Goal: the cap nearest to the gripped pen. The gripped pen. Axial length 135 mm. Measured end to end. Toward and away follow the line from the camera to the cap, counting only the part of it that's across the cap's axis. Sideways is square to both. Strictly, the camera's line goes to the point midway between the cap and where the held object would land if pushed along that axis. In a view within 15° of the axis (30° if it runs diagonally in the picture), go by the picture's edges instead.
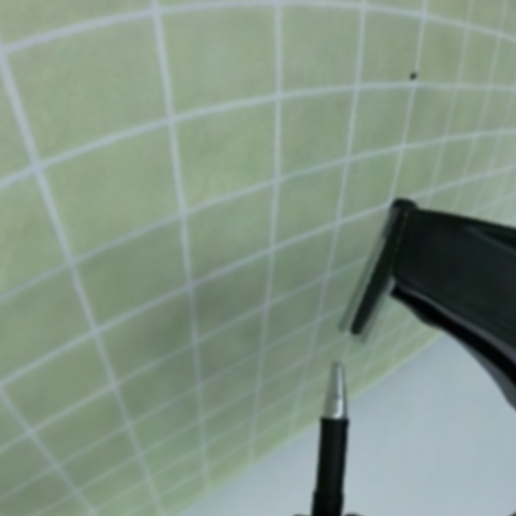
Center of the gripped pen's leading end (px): [337, 361]
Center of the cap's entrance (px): [350, 336]
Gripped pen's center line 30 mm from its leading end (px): [331, 469]
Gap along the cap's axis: 8.0 mm
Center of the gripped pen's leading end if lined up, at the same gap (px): [338, 362]
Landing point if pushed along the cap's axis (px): [349, 336]
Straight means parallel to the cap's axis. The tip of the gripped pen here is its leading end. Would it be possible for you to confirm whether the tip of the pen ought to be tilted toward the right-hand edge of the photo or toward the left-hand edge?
It ought to be tilted toward the right-hand edge.
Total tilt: 24.8 degrees
